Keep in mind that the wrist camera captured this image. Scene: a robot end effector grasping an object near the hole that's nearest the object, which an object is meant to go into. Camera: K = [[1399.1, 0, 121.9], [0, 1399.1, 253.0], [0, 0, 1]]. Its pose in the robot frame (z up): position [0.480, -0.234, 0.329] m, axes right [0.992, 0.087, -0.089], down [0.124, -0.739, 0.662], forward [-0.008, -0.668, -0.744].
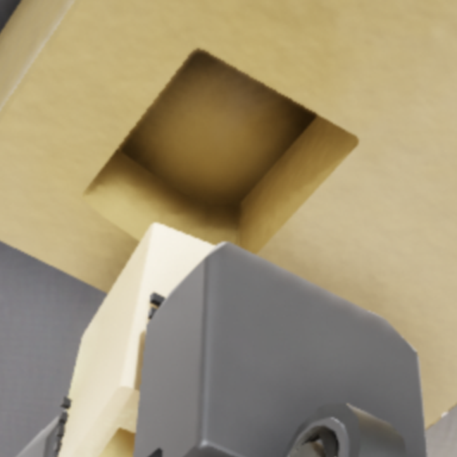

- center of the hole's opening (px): (211, 175)
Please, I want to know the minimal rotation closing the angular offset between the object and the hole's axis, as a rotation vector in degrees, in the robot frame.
[-4, 3, 0]
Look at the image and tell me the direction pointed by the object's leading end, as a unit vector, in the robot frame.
[0.06, 0.08, -1.00]
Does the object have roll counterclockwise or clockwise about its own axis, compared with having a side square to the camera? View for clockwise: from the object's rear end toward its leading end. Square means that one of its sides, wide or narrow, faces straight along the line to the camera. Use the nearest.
clockwise
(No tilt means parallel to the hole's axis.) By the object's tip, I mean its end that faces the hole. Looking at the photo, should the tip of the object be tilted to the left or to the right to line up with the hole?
To the left.
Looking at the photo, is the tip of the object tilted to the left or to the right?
To the right.
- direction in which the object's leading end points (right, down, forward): [0.15, -0.71, 0.69]
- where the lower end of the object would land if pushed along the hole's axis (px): (194, 255)
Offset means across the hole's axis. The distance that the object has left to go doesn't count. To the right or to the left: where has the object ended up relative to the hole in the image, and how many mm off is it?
To the left, 1 mm
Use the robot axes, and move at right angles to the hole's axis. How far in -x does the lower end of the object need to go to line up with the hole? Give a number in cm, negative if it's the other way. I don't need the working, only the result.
0.0
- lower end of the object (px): (189, 314)
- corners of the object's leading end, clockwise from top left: (153, 221), (310, 283), (221, 397), (78, 342)
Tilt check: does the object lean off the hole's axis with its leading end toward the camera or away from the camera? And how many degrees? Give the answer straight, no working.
toward, 4°
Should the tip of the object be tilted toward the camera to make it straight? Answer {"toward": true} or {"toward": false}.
{"toward": false}
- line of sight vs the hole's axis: 38°
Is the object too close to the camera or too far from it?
Too far
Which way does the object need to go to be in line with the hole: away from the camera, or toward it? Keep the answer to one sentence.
It needs to go toward the camera.
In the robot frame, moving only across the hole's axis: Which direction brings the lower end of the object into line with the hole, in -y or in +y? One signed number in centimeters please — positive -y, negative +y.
-0.9
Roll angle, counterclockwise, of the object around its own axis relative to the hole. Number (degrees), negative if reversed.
8
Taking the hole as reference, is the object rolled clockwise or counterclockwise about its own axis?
counterclockwise
